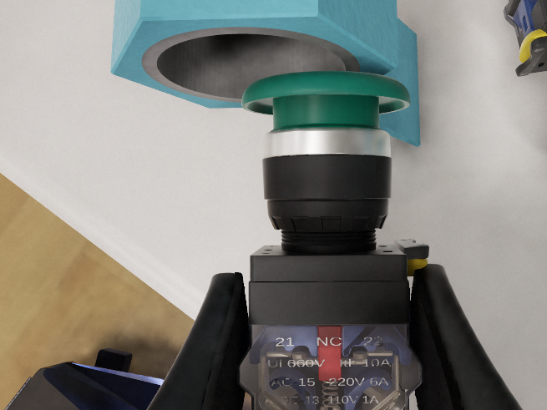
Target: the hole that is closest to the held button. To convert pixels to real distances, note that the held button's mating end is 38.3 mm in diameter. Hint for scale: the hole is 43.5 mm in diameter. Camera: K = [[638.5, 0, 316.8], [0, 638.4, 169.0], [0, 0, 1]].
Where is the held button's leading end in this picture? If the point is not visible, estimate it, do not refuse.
x=325, y=81
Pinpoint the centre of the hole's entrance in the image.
x=252, y=71
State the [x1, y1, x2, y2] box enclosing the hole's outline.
[156, 33, 345, 99]
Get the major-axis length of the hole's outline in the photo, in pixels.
189 px
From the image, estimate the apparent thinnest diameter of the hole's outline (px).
65 px
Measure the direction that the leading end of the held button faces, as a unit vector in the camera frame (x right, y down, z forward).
[-0.01, -1.00, 0.04]
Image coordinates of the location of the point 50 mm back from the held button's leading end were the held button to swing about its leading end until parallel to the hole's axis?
x=326, y=305
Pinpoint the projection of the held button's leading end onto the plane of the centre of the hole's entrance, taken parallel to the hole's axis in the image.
x=325, y=66
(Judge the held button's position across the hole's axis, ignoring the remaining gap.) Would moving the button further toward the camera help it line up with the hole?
No
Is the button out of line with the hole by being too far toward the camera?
Yes
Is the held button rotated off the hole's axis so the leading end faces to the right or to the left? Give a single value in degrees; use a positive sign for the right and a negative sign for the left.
-0.9
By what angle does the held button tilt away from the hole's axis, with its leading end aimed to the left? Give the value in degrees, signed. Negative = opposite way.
+0.9
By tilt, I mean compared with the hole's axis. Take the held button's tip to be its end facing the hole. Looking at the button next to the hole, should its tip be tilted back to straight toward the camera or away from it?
Its tip should be tilted back away from the camera.
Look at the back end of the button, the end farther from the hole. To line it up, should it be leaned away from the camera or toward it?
Toward it
